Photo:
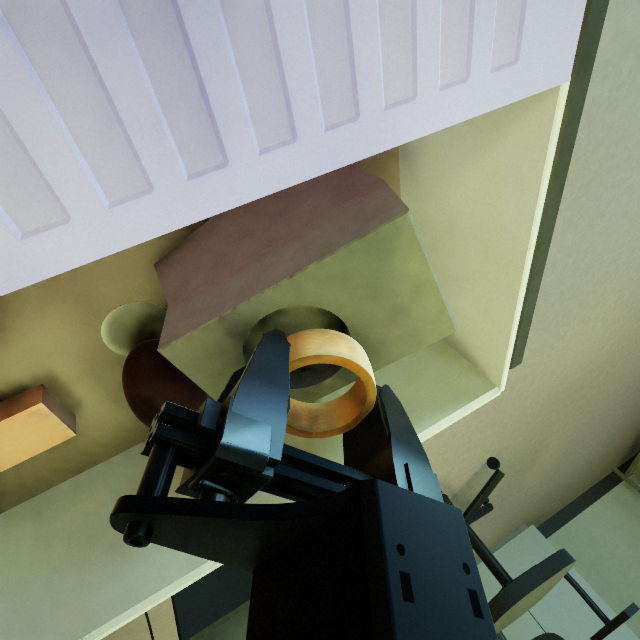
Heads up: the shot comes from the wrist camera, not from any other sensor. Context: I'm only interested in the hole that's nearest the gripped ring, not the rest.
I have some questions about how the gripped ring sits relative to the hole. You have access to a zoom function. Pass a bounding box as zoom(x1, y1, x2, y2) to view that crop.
zoom(210, 220, 430, 440)
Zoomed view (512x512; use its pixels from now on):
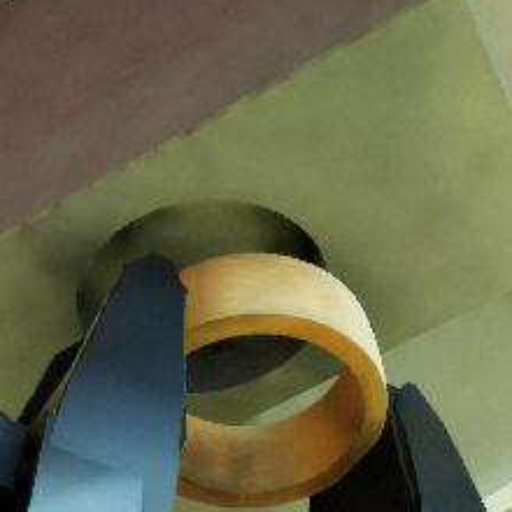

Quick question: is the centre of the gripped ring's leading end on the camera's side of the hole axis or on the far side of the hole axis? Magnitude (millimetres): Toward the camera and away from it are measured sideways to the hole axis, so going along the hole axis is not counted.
Far side, 5.7 mm

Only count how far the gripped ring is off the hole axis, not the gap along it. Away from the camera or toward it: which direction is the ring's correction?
Toward the camera.

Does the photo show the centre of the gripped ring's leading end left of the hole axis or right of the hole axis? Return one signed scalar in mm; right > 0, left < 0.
+5.4

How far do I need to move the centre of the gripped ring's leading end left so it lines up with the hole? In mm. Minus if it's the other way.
+5.4

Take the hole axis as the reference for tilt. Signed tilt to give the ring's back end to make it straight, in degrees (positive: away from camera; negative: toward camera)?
+4.4°
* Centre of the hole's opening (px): (204, 303)
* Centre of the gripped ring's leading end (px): (248, 353)
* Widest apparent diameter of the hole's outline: 255 px
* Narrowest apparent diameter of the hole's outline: 190 px
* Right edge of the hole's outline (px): (329, 279)
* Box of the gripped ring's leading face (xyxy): [123, 251, 370, 441]
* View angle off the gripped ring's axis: 40.9 deg
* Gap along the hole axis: 7.5 mm
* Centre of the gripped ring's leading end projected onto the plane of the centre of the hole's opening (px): (241, 322)
